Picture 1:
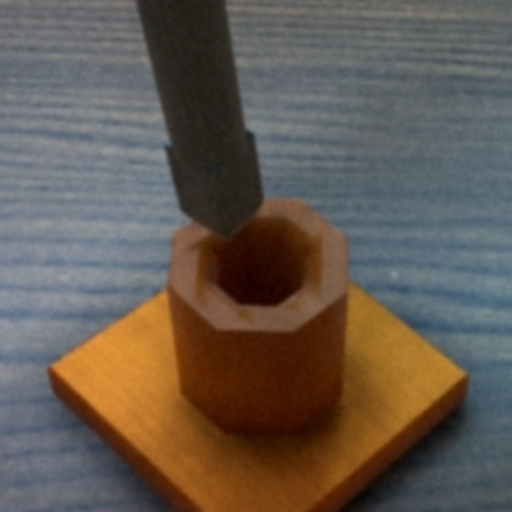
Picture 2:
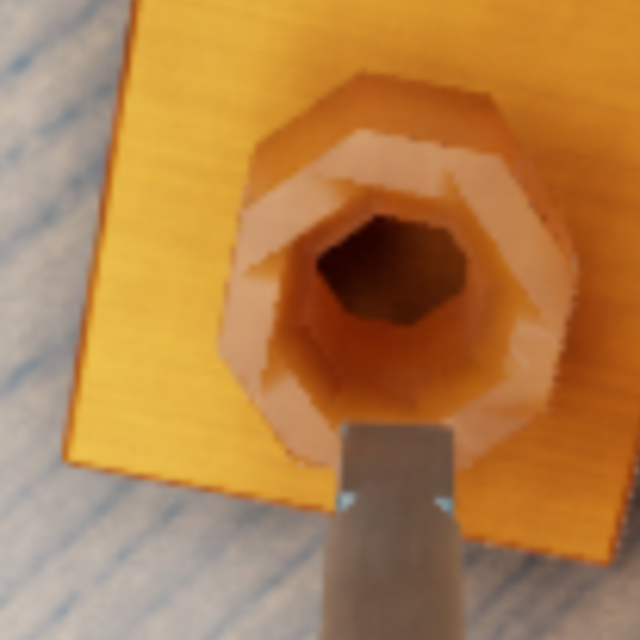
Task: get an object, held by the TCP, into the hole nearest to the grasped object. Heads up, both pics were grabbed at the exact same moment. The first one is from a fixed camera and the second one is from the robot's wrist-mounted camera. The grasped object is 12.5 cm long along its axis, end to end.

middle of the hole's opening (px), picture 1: (260, 261)
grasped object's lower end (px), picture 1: (225, 217)
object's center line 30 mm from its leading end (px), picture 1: (192, 54)
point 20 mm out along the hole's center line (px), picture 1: (257, 165)
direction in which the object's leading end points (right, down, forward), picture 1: [-0.07, 0.54, 0.84]
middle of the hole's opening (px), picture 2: (395, 313)
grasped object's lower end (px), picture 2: (395, 461)
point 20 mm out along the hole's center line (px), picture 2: (396, 377)
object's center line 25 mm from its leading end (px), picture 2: (391, 605)
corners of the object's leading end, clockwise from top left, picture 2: (348, 413), (446, 417), (441, 508), (344, 505)
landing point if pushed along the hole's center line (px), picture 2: (394, 406)
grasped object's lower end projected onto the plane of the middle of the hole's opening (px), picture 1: (230, 291)
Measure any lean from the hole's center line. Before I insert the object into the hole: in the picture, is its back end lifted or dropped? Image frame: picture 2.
Dropped
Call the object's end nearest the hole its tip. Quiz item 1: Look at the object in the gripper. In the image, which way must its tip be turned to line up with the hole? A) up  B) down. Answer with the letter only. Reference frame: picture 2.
B
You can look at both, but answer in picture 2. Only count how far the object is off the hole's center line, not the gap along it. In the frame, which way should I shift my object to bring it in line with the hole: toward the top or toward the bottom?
top
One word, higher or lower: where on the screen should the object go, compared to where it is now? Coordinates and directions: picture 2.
higher
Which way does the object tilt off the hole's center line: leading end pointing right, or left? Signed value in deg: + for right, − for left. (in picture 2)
1
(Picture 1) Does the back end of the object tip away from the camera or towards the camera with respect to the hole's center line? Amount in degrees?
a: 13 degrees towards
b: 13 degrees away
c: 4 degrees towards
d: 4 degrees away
c
